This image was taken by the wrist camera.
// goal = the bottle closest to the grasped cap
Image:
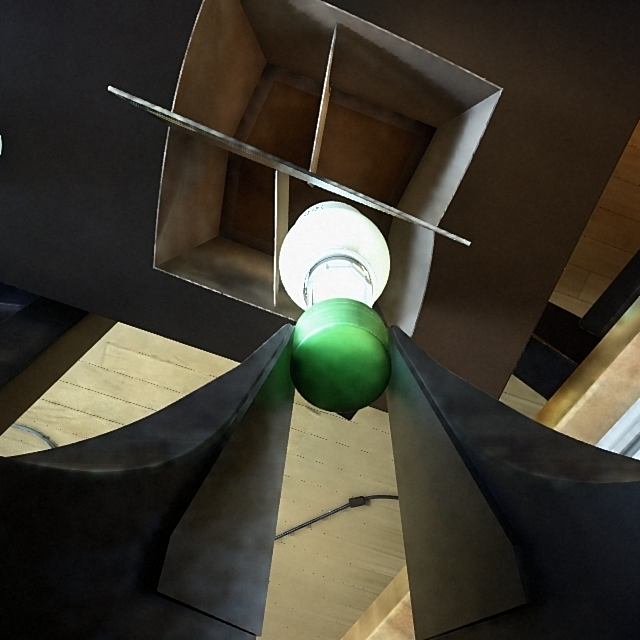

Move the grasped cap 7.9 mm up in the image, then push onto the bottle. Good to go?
Not yet. Swing the grasped cap's tail end 7 deg up in the image, pivoting on its leading end. Then make that move, and slide it straight on.

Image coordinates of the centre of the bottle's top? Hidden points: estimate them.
(339, 300)

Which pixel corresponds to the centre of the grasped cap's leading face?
(340, 341)

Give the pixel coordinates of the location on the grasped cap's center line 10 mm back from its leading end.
(340, 358)

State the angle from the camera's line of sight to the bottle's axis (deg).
13 deg

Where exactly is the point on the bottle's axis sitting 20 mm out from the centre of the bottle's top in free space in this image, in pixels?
(341, 318)

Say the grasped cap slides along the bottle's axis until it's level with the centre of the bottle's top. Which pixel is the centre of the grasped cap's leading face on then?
(338, 326)

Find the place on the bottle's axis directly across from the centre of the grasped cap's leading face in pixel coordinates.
(340, 313)

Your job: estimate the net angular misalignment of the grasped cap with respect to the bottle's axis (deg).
8 deg
